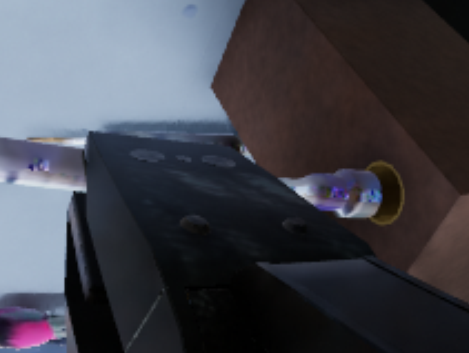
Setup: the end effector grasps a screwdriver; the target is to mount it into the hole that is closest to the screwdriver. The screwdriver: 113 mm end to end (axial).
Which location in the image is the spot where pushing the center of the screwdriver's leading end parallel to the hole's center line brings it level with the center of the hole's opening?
[374, 193]

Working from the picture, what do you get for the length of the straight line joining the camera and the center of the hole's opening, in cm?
14.8 cm

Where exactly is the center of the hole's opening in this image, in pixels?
[380, 193]

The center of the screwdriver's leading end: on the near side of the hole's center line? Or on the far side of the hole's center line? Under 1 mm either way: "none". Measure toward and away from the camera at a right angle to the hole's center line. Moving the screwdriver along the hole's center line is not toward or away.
Far side

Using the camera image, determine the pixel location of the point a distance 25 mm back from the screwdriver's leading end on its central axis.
[268, 188]

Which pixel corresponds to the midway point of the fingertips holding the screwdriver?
[146, 181]

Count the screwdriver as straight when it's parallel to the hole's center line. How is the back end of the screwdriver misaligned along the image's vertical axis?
Tilted up

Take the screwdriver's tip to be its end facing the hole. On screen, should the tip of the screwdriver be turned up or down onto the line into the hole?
up

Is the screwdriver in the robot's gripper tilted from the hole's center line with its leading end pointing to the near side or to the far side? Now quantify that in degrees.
1 degree to the near side

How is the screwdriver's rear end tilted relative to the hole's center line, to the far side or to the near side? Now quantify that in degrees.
1 degree to the far side

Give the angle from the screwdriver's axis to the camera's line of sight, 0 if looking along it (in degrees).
50

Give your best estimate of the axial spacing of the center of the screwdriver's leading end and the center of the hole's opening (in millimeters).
2.5

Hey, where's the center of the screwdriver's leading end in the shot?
[366, 194]
